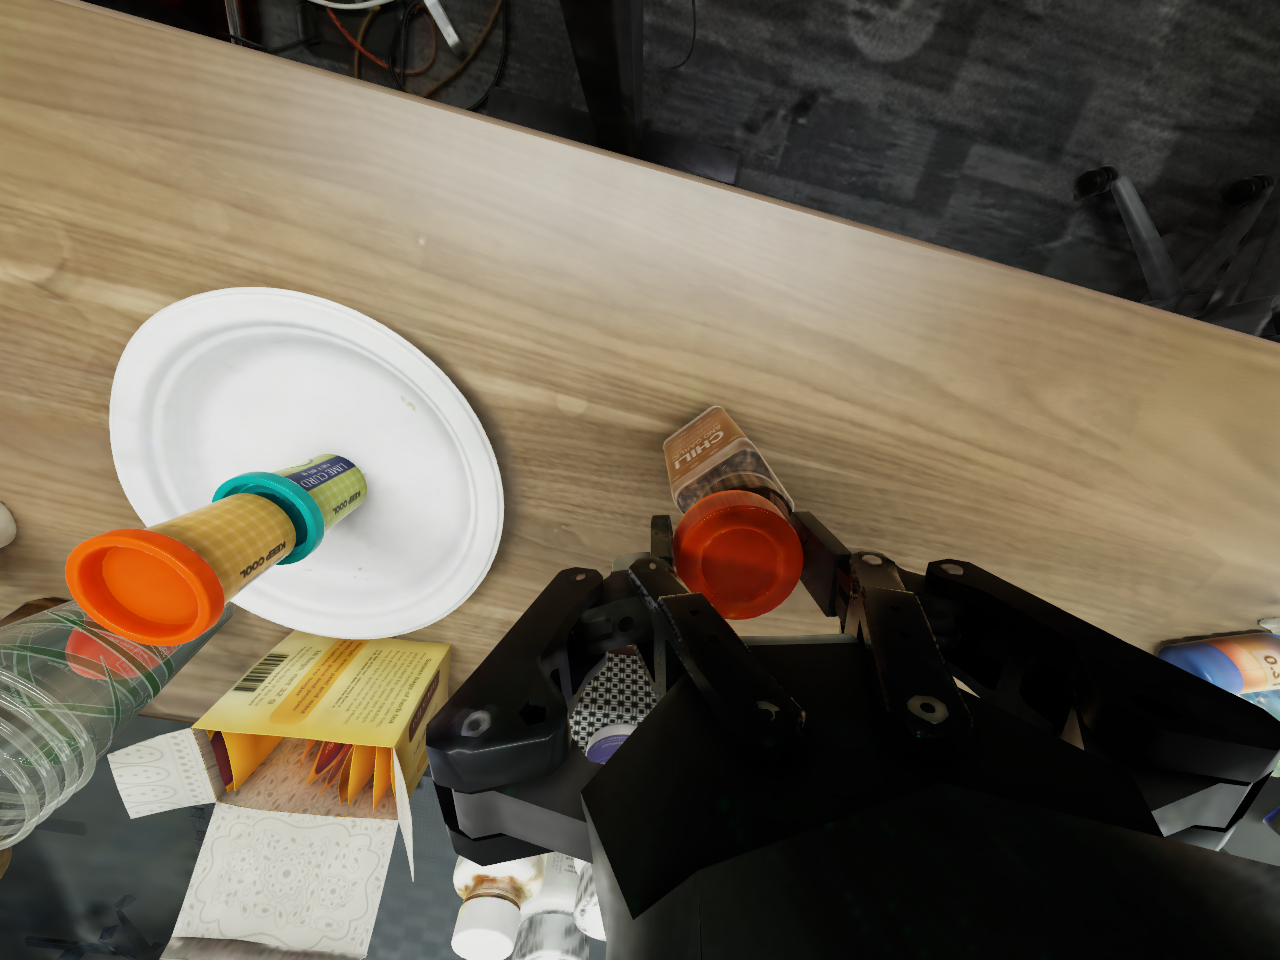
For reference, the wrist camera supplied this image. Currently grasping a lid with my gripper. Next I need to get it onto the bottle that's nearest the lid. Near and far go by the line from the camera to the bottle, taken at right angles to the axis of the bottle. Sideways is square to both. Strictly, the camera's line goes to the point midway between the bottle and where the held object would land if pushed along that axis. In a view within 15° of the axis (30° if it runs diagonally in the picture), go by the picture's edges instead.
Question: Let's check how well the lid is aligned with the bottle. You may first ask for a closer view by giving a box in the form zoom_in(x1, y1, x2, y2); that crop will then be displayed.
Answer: zoom_in(630, 420, 840, 630)
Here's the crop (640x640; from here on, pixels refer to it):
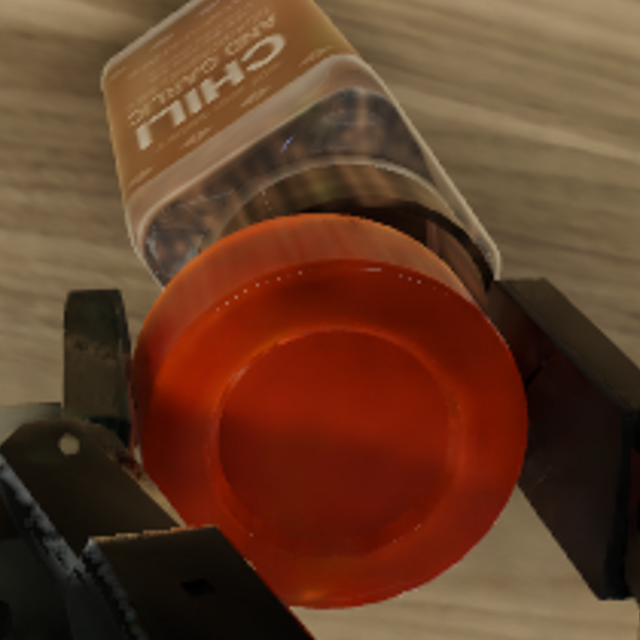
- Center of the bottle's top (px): (355, 329)
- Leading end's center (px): (308, 383)
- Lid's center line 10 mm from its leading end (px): (324, 419)
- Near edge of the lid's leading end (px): (237, 229)
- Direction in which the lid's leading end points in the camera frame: [0.02, -0.27, 0.96]
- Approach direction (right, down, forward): [0.00, -0.36, 0.93]
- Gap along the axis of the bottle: 8.3 mm
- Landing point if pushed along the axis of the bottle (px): (295, 351)
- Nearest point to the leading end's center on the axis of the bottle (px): (371, 360)
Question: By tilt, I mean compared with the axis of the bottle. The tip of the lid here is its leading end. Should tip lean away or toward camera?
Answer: toward
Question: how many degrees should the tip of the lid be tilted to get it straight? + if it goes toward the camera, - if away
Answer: +6°
